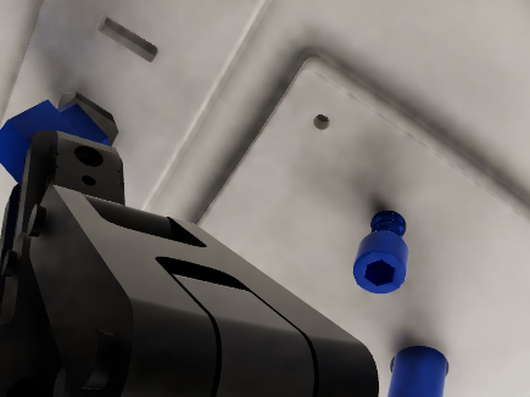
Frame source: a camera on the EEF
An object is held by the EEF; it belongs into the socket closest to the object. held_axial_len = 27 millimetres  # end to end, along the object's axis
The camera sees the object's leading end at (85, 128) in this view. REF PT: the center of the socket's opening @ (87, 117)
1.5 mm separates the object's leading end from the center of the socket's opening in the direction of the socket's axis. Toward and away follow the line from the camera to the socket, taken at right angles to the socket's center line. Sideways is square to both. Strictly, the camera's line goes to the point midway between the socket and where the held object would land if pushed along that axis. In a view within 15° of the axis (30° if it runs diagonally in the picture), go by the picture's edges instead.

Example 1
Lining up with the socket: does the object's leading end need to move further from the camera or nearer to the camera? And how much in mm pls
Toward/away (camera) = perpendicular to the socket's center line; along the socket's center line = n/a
2 mm nearer
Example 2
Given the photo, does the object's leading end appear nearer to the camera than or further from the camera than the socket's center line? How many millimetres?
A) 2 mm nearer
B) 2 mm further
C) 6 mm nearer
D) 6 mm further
B
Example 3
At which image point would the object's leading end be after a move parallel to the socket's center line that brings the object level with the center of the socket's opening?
(87, 126)
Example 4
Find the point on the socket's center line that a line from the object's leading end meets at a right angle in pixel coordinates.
(85, 119)
